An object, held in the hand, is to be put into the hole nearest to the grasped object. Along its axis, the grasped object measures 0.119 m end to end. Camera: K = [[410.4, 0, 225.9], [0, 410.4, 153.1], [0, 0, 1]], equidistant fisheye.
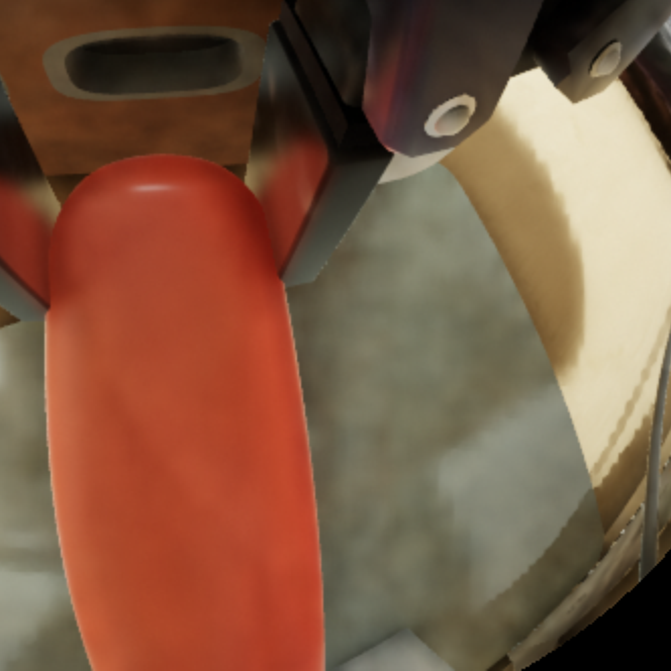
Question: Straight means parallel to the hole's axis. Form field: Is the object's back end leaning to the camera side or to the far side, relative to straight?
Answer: The back end leans 4° to the far side.
